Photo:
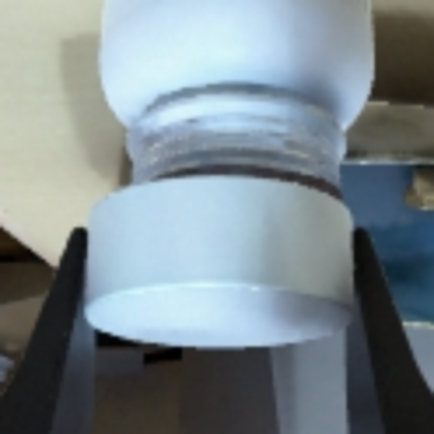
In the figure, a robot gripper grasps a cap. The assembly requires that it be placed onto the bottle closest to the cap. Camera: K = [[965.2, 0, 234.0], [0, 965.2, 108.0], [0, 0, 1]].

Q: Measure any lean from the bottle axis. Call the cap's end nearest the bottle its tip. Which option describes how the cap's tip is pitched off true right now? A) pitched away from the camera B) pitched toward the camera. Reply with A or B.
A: B

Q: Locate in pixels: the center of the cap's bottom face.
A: (220, 221)

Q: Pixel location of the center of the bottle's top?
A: (237, 210)

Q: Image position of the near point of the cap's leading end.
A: (219, 174)

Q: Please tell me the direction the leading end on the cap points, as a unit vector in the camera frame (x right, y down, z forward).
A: [0.00, -0.91, 0.42]

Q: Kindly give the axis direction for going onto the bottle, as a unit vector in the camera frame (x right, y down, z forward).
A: [0.01, -0.89, 0.45]

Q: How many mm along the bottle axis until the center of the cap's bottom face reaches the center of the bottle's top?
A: 2.7 mm

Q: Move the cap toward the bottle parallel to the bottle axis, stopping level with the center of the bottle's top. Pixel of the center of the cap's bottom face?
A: (220, 206)

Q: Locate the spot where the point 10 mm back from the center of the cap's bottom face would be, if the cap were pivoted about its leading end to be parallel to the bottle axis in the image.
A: (219, 278)
